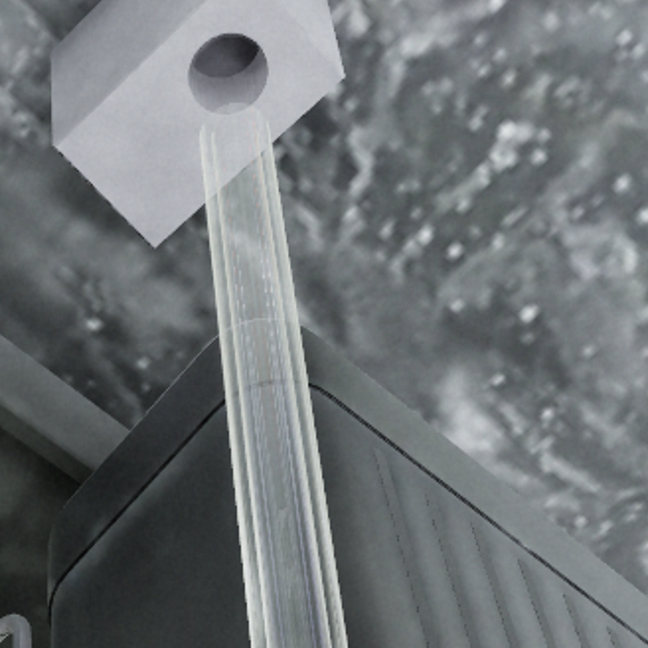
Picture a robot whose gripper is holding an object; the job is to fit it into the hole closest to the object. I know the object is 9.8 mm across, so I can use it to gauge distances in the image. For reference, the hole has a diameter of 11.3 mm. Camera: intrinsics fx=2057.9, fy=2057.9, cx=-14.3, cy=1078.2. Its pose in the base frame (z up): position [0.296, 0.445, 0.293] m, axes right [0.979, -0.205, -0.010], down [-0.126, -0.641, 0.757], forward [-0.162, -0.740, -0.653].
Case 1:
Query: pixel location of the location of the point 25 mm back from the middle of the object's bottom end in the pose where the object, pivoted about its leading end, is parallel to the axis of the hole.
[247, 224]

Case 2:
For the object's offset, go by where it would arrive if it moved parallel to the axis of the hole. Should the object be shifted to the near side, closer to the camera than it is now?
Yes

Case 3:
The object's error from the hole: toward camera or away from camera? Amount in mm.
Away from camera, 4.3 mm.

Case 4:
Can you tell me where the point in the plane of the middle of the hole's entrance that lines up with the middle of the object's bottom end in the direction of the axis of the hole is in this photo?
[229, 104]

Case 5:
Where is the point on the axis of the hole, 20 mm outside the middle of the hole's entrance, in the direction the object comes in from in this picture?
[237, 139]

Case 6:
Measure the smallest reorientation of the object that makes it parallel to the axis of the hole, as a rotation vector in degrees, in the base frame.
[-1, 1, 0]

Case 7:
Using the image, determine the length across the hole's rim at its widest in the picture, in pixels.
84

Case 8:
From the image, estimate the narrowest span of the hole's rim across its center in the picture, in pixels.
77

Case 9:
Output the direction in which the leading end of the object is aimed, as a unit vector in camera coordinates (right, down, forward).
[0.02, -0.77, 0.64]

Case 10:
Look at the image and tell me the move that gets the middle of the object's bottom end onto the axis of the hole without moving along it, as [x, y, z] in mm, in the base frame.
[0.3, 4.3, 0.0]

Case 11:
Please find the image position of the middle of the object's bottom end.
[234, 137]

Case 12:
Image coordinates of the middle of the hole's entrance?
[228, 74]

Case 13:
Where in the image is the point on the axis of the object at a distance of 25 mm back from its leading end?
[245, 226]

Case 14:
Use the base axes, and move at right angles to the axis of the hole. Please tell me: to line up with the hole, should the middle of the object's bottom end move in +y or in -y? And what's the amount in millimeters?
4.3 mm +y

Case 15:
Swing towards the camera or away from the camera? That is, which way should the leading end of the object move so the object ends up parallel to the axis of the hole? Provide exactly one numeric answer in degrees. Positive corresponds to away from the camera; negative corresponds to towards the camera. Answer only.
+1
